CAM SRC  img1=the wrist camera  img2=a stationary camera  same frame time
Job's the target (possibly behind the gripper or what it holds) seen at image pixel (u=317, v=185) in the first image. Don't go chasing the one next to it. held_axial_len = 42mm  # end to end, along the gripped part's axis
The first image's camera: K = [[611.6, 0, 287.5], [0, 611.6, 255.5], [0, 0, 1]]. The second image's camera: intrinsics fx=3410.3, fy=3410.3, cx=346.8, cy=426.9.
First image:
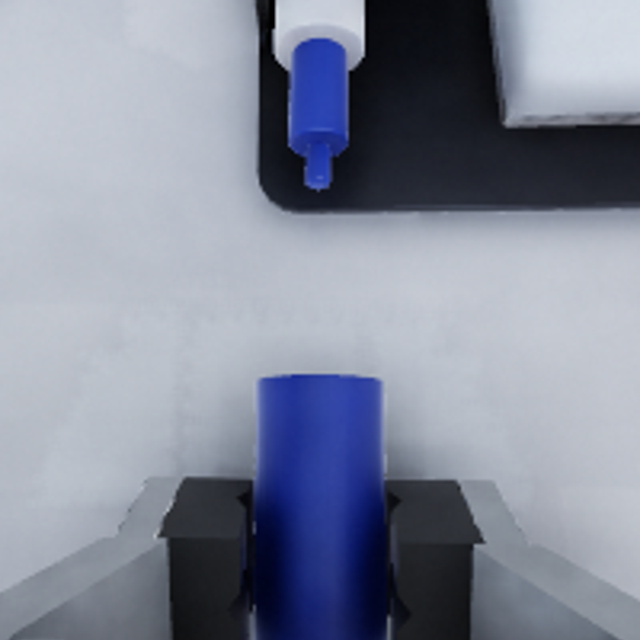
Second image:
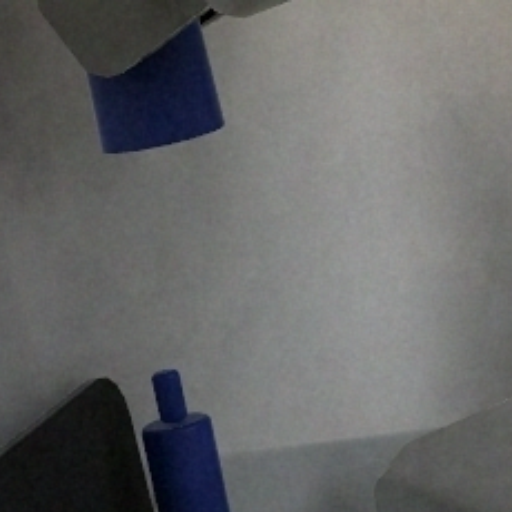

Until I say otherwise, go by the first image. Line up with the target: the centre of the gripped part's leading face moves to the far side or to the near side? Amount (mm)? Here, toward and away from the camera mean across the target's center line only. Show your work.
The first image: leading end at (319, 382), target at (317, 185)
The second image: leading end at (163, 137), target at (164, 371)
Let g be the gap along the axis, d the offset away from the first image's camera, and s the offset to the right in the first image
s ≈ 0.0 mm
In the first image it looks 28.8 mm out along the axis: 0.91 g + 0.41 d = 28.8
In the second image it looks 8.0 mm across the axis (right is positive): -0.93 d - 0.38 s = 8.0
Solving: g = 35.5 mm, d = -8.6 mm
Answer: 8.6 mm to the far side
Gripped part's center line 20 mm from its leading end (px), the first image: (320, 529)
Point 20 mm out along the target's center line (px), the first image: (318, 294)
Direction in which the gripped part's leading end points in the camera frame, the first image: [0.01, -0.95, 0.31]
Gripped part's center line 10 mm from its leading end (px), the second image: (148, 72)
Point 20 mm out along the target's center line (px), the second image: (134, 245)
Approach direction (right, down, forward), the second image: [0.21, 0.95, 0.23]
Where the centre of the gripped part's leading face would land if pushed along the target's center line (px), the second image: (216, 363)
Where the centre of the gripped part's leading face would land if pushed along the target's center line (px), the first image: (317, 164)
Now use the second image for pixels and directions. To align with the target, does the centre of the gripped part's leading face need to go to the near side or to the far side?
Far side
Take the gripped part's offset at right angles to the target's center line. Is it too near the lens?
Yes
